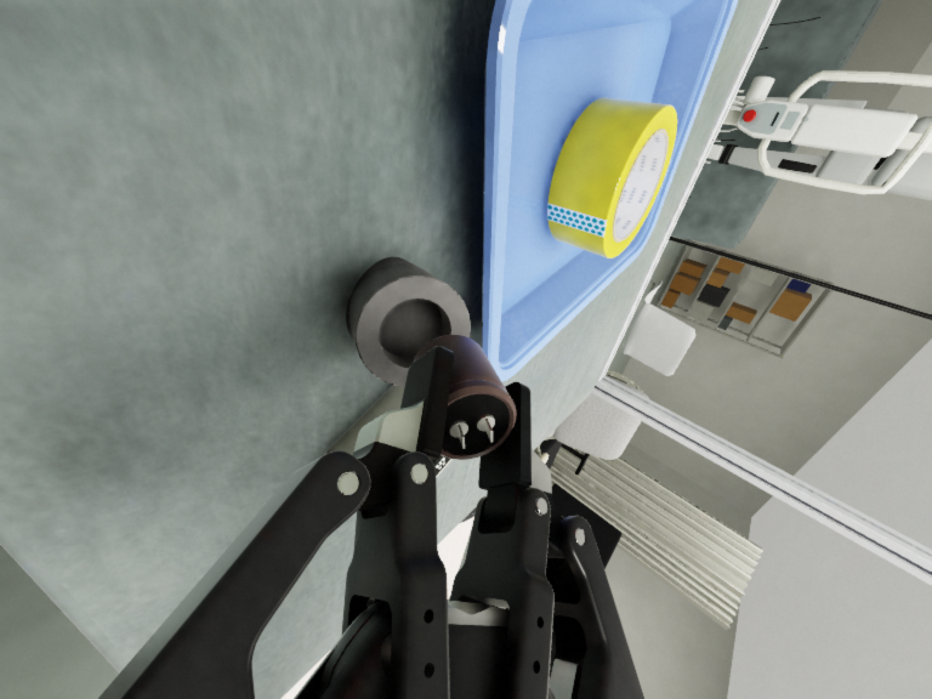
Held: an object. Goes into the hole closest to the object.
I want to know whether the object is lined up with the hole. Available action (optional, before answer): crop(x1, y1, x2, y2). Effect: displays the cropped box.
crop(370, 280, 610, 520)
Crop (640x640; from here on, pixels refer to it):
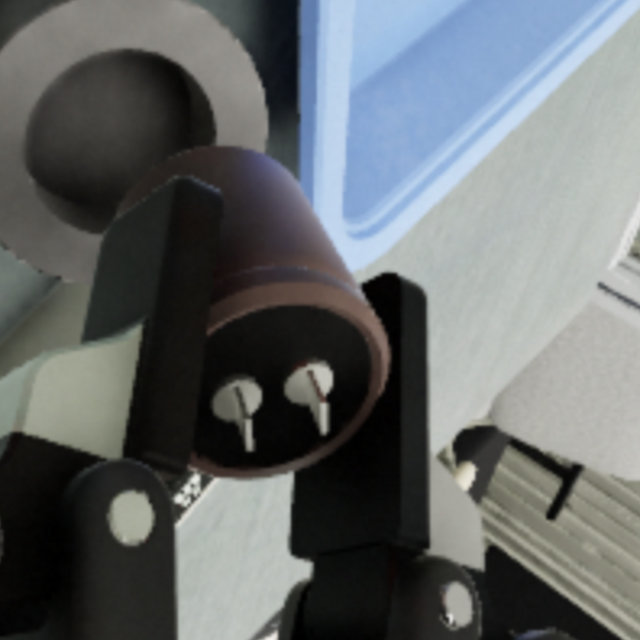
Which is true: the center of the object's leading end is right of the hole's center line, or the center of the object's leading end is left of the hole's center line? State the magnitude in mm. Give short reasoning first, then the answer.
Leading end at (209, 232), hole at (123, 145)
Gap along the axis ≈ 21.3 mm
Pushed straight in, it lands at (171, 184)
Its miss has a component of 46.6 px right
Scale that way ≈ 5.46 px/mm
Offset = 46.6 / 5.46 = 8.5 mm
=> 8.5 mm right
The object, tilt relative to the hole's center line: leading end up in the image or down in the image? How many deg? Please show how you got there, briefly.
Leading end at (209, 232)
30 mm back along its center line: (256, 349)
If it were straight, that would be at (280, 320)
The difference has a component of 25.5 px down in the image
At about 6.36 px/mm, that's 25.5 / 6.36 = 4.0 mm
Its back end leans asin(4.0 / 30) = 8° that way, so its leading end points up in the image
=> 8 degrees up
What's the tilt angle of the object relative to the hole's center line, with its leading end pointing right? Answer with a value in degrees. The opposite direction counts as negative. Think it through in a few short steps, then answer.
Leading end at (209, 232)
30 mm back along its center line: (256, 349)
If it were straight, that would be at (280, 320)
The difference has a component of 23.6 px left
At about 6.94 px/mm, that's 23.6 / 6.94 = 3.4 mm
Its back end leans asin(3.4 / 30) = 7° that way, so its leading end points right
=> 7
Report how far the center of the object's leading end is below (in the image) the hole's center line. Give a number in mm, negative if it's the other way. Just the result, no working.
8.7
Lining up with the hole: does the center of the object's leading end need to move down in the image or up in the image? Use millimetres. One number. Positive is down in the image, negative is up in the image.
-8.7
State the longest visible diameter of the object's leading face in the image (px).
202
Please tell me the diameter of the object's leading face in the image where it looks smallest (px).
166
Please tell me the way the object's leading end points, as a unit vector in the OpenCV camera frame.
[-0.25, -0.49, 0.83]
